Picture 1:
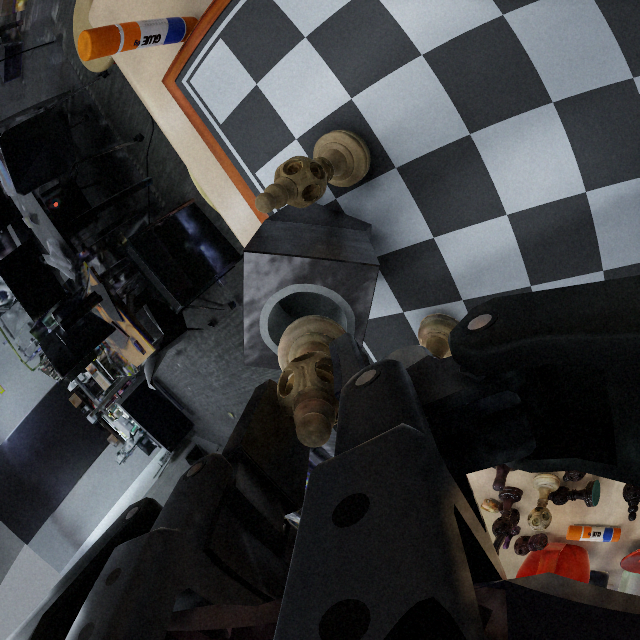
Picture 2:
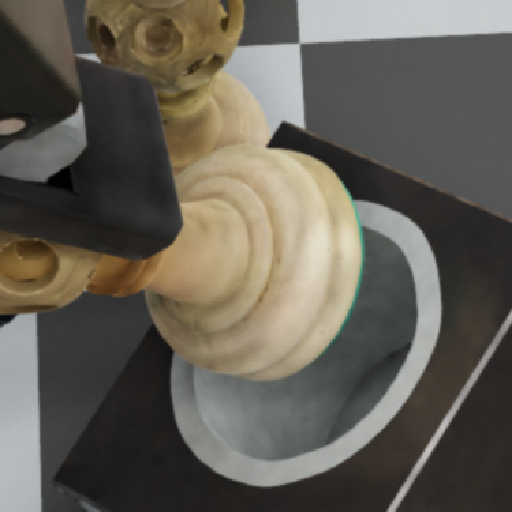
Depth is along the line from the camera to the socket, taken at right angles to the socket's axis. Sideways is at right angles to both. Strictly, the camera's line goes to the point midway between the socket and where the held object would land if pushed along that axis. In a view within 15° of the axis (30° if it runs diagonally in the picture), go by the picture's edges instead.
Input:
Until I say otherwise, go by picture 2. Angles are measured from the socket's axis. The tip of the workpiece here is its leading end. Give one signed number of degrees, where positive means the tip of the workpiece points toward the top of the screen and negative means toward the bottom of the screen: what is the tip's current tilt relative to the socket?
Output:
19

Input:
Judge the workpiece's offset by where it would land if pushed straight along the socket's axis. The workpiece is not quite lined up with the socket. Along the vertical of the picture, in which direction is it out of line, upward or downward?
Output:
Upward

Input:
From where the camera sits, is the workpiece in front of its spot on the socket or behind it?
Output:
behind

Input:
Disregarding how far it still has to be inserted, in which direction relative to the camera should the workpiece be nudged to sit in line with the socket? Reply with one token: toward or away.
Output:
toward
